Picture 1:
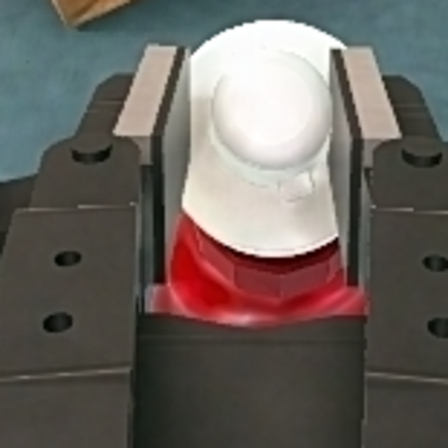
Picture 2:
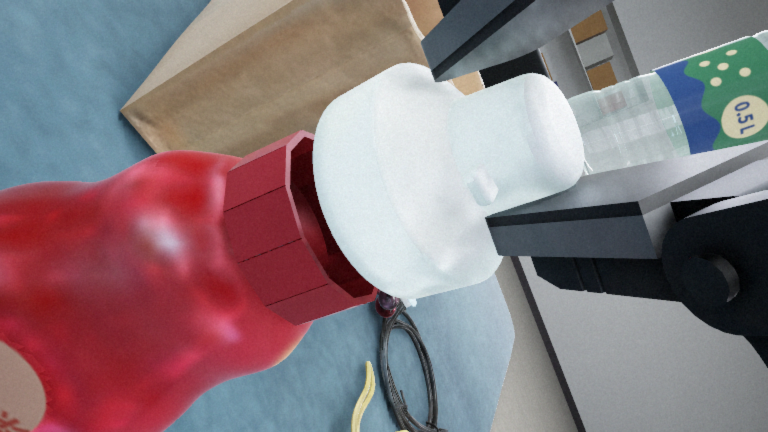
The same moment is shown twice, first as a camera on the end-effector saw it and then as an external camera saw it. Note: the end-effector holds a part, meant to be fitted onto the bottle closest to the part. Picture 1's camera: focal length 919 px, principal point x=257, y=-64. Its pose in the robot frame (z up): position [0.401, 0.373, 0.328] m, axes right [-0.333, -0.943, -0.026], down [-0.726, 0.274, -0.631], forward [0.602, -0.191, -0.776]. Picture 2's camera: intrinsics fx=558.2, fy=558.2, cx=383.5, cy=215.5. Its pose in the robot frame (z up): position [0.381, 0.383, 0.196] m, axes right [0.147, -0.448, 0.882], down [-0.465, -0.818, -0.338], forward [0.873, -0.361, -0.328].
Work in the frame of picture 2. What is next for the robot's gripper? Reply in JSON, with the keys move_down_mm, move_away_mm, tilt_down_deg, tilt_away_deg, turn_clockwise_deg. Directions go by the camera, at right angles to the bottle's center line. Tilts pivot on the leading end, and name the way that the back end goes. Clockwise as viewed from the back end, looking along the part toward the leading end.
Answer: {"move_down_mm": 0.4, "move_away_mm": -4.0, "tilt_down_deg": 0, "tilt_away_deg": 16, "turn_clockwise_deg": 0}
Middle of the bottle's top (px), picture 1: x=276, y=184
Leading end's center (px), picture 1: x=274, y=144
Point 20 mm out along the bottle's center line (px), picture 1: x=275, y=139
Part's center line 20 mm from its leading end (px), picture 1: x=272, y=124
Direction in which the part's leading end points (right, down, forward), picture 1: [0.03, 0.39, 0.92]
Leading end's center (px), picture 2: x=389, y=193
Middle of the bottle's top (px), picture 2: x=339, y=215
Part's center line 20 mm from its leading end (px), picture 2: x=477, y=158
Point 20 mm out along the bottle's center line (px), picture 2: x=432, y=179
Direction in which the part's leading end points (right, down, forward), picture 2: [-0.76, 0.28, 0.58]
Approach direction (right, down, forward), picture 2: [-0.88, 0.34, 0.33]
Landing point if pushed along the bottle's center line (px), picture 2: x=345, y=211
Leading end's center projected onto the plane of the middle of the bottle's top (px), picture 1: x=274, y=166
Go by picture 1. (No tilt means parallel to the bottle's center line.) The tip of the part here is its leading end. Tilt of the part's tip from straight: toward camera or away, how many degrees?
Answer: Away, 16°
